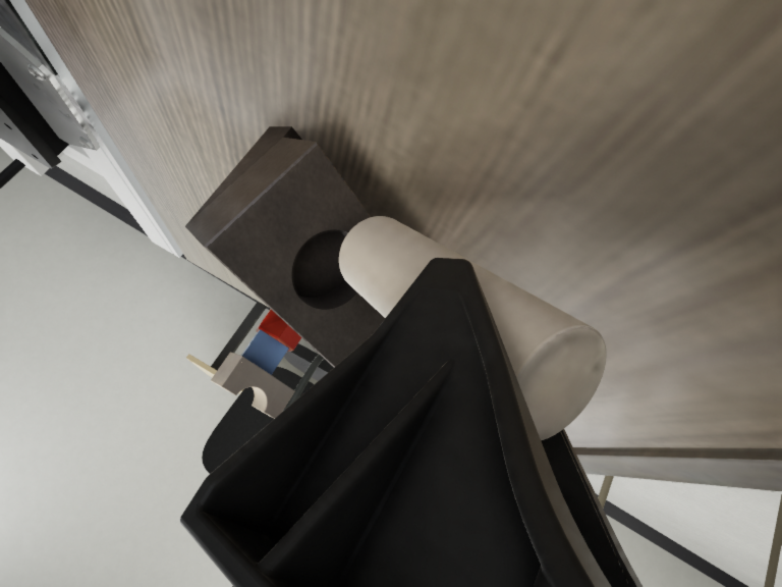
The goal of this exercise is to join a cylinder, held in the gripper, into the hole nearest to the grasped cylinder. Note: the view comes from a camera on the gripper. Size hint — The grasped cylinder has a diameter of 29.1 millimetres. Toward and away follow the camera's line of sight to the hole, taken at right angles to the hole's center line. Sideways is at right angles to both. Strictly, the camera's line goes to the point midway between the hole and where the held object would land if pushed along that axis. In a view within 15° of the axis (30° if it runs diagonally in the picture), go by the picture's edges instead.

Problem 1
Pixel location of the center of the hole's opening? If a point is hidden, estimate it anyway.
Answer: x=331, y=270
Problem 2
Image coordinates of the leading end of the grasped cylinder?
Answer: x=375, y=254
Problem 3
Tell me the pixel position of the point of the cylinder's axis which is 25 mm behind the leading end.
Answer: x=409, y=279
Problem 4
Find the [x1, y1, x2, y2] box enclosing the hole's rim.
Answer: [291, 229, 367, 309]
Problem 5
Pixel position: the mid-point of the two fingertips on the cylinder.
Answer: x=476, y=293
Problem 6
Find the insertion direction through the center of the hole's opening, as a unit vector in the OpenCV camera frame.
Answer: [-0.53, -0.31, 0.79]
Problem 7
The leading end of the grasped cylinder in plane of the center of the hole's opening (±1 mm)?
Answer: no
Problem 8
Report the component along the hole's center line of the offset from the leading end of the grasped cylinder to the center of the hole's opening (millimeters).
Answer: 19.7
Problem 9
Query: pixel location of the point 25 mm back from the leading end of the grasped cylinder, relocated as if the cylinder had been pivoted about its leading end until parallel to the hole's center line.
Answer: x=414, y=273
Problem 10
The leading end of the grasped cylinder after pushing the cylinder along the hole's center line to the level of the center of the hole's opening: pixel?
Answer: x=350, y=242
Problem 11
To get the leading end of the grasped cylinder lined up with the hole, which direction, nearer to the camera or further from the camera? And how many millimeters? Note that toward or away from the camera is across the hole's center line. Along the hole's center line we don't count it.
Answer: 1.6 mm nearer
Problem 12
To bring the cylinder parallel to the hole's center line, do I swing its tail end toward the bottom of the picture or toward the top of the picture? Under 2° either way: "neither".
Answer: up
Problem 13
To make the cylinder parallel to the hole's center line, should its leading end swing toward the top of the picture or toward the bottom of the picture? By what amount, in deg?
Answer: 5° down
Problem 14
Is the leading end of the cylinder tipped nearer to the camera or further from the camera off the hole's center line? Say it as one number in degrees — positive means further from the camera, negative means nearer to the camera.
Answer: 1
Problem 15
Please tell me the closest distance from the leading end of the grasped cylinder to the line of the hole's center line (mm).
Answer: 13.6
